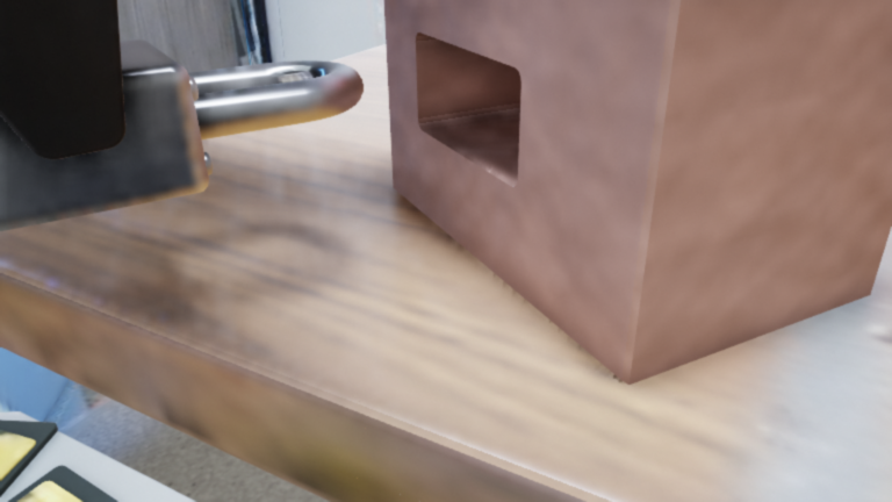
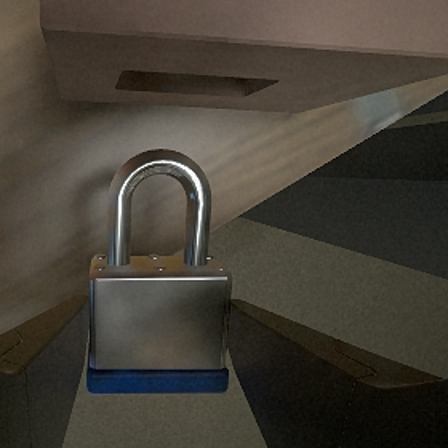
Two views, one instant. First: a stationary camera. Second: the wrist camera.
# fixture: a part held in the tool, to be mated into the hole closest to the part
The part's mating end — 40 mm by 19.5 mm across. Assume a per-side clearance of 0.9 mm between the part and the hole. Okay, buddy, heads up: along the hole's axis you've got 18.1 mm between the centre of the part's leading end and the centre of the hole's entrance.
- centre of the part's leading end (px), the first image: [357, 80]
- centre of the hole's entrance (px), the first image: [461, 103]
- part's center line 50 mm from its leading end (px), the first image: [68, 121]
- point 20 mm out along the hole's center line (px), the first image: [365, 118]
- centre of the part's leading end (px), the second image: [161, 148]
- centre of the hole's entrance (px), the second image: [190, 85]
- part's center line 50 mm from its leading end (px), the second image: [154, 315]
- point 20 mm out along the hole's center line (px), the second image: [184, 157]
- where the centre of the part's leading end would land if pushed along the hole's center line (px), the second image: [166, 78]
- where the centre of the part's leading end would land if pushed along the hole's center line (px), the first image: [442, 69]

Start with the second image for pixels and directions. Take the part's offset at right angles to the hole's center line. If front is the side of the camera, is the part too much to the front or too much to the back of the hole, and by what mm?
Too much to the front, 7.0 mm.

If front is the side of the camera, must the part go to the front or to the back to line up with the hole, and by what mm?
To the back, 7.0 mm.

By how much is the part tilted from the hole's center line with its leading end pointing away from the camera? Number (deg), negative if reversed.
-0.8

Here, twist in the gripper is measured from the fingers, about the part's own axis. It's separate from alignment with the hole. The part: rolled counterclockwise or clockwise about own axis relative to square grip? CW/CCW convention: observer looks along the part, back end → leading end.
clockwise

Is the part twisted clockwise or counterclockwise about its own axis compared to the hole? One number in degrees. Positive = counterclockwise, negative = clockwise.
3.6

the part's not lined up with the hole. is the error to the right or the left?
to the left

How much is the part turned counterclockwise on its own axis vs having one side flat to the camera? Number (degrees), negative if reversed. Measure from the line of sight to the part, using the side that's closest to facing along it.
-9.5

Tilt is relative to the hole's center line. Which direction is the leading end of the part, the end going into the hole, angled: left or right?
left

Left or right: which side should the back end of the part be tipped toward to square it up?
Left

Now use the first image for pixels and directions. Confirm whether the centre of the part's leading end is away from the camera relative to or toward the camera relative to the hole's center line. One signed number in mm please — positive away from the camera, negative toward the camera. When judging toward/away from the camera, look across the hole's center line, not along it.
6.7

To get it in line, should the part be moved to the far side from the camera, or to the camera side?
To the camera side, 6.7 mm.
